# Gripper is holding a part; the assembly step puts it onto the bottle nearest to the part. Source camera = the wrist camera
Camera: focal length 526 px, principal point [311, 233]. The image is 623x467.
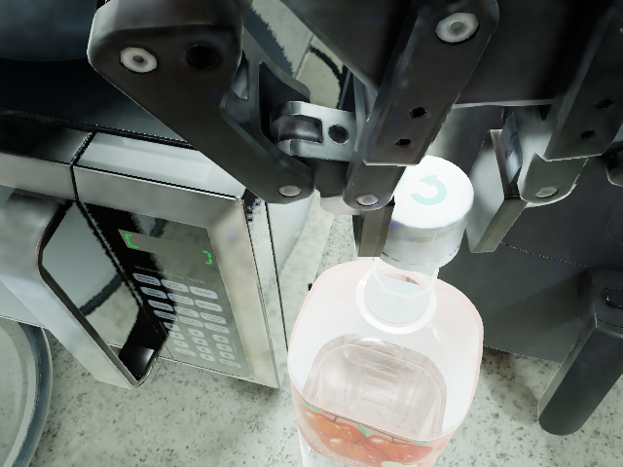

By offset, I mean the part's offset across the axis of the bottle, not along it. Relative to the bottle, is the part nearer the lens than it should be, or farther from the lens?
Nearer
